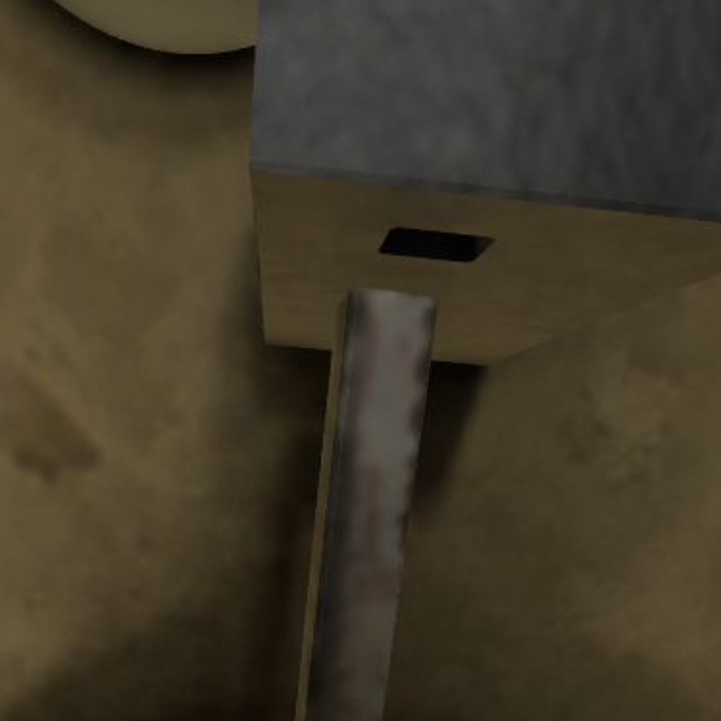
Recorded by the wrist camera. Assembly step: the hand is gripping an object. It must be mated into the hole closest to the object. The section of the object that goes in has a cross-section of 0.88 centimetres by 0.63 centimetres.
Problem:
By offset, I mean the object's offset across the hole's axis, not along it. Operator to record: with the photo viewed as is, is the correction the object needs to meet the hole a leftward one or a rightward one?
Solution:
Rightward

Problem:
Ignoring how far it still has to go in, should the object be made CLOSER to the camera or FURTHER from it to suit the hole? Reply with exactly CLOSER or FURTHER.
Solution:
FURTHER

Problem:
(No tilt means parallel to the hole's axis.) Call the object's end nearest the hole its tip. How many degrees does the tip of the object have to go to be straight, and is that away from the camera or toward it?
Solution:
3°, toward the camera

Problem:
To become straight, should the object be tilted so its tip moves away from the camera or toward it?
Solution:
It should be tilted so its tip moves toward the camera.
